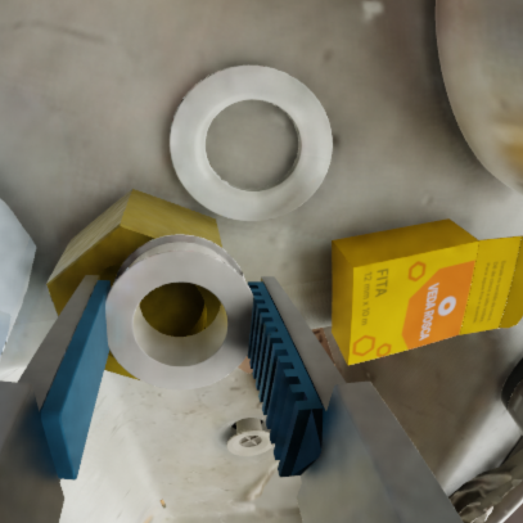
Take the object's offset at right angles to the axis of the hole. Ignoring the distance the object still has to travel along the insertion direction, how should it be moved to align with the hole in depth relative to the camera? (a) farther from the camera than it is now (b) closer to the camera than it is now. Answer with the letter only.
a
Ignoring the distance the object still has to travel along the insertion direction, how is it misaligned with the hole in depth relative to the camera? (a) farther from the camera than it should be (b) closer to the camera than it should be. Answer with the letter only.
b
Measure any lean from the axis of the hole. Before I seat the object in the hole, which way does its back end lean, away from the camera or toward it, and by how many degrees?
Toward the camera, by 11 degrees.
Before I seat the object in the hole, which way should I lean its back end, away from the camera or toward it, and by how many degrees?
Away from the camera, by 11 degrees.
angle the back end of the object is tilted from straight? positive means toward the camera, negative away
+11°
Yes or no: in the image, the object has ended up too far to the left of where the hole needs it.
No
